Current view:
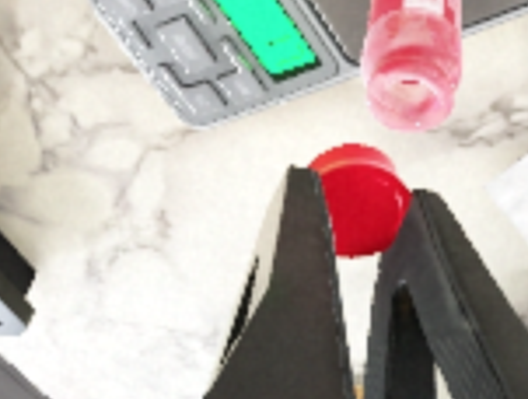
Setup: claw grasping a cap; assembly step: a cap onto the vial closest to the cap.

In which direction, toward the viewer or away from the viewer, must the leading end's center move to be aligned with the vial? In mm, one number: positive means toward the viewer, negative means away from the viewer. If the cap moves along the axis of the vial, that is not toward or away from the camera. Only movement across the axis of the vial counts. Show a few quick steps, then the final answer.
Leading end at (350, 183), vial at (409, 102)
Gap along the axis ≈ 16.0 mm
Pushed straight on, it lands at (359, 118)
Its miss has a component of 21.1 px away from the viewer
Scale that way ≈ 4.17 px/mm
Offset = 21.1 / 4.17 = 5.1 mm
=> 5.1
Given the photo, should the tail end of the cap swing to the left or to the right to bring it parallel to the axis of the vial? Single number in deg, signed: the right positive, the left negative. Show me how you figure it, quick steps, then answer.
Leading end at (350, 183)
10 mm back along its center line: (356, 219)
If it were straight, that would be at (343, 229)
The difference has a component of 11.7 px to the right
At about 6.43 px/mm, that's 11.7 / 6.43 = 1.8 mm
Its tail end leans asin(1.8 / 10) = 10° that way, so its leading end points to the left
=> -10
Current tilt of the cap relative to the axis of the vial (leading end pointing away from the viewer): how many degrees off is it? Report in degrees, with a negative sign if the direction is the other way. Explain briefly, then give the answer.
Leading end at (350, 183)
10 mm back along its center line: (356, 219)
If it were straight, that would be at (343, 229)
The difference has a component of 9.5 px toward the viewer
At about 4.07 px/mm, that's 9.5 / 4.07 = 2.3 mm
Its tail end leans asin(2.3 / 10) = 13° that way, so its leading end points away from the viewer
=> 13
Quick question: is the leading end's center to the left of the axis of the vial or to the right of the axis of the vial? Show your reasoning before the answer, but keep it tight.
Leading end at (350, 183), vial at (409, 102)
Gap along the axis ≈ 16.0 mm
Pushed straight on, it lands at (359, 118)
Its miss has a component of 47.8 px to the left
Scale that way ≈ 5.65 px/mm
Offset = 47.8 / 5.65 = 8.5 mm
=> Left
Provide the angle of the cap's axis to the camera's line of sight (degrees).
35
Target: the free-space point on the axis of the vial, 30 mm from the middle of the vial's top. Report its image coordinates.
(398, 234)
